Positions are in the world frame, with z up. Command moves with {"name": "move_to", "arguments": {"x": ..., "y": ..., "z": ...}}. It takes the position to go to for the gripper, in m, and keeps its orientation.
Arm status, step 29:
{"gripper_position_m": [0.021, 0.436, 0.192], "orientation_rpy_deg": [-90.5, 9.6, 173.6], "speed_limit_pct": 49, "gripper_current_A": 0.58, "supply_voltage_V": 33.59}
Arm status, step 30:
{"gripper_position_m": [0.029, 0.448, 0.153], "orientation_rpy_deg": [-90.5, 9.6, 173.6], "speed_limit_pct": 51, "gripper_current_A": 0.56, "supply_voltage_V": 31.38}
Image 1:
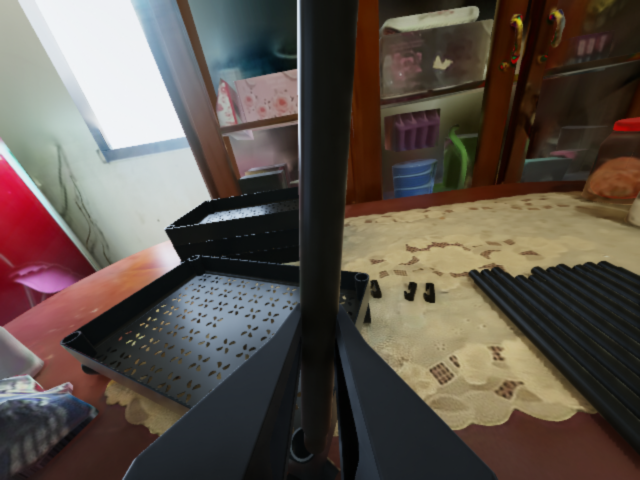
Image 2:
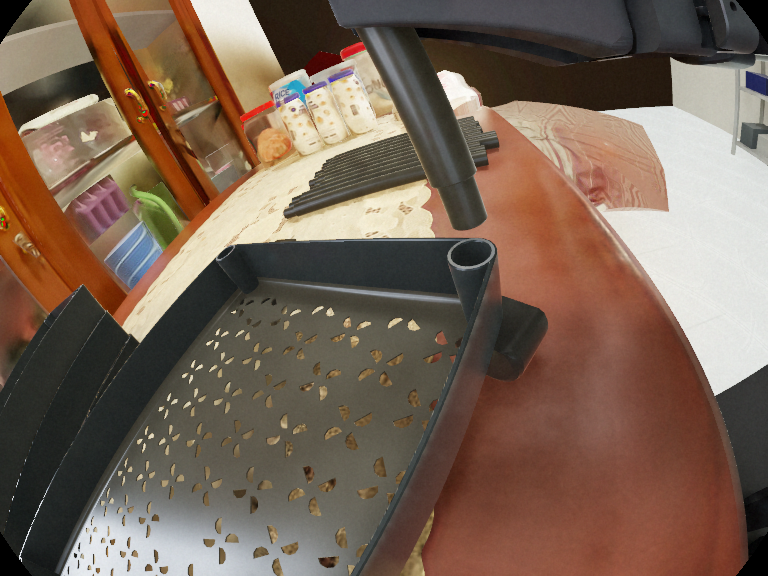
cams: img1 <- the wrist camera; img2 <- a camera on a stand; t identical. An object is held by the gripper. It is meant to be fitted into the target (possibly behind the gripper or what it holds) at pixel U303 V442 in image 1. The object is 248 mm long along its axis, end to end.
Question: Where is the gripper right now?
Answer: [0.029, 0.448, 0.153]
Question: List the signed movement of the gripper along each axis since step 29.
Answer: [0.008, 0.012, -0.039]
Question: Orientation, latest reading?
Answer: [-90.5, 9.6, 173.6]
